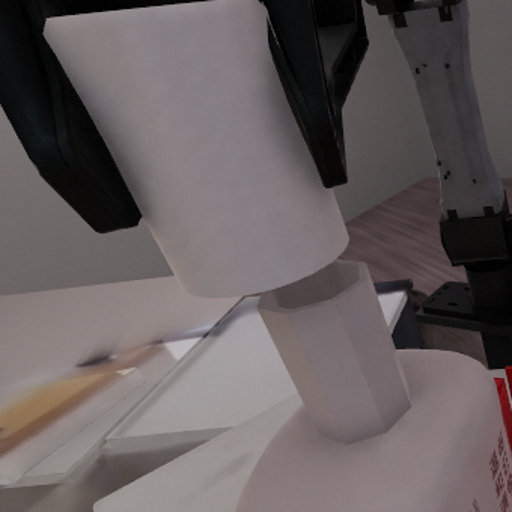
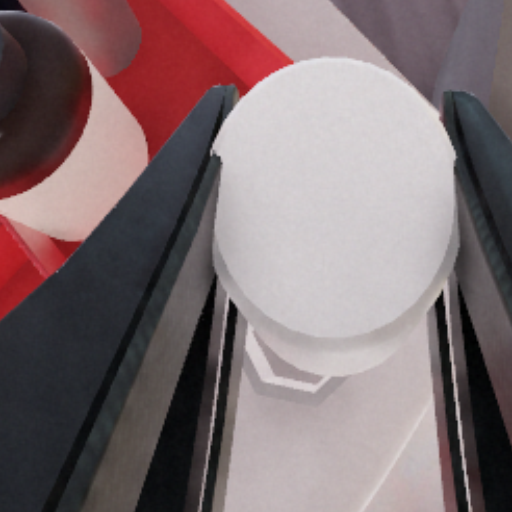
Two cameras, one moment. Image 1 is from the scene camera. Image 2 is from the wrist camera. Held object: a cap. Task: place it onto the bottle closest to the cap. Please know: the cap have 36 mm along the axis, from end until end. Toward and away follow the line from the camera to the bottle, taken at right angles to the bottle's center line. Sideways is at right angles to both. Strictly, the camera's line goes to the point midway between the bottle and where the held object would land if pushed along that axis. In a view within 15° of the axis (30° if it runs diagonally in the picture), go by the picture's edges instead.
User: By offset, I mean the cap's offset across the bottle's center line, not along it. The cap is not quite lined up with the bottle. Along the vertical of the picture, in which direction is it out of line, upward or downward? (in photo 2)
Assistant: Upward
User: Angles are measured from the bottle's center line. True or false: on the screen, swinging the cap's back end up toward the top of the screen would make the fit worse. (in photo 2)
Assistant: True
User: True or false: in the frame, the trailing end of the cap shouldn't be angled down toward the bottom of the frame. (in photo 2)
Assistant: False
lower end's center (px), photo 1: (268, 255)
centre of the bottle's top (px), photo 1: (314, 284)
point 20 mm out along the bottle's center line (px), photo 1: (271, 181)
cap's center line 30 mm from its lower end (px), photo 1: (182, 58)
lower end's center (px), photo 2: (333, 248)
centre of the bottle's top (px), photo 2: (300, 307)
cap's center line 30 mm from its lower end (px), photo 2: (332, 199)
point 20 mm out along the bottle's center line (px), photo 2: (295, 299)
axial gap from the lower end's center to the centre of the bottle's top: 9.7 mm
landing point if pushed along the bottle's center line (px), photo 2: (332, 256)
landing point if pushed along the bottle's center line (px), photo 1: (291, 305)
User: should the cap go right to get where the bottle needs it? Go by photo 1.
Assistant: yes
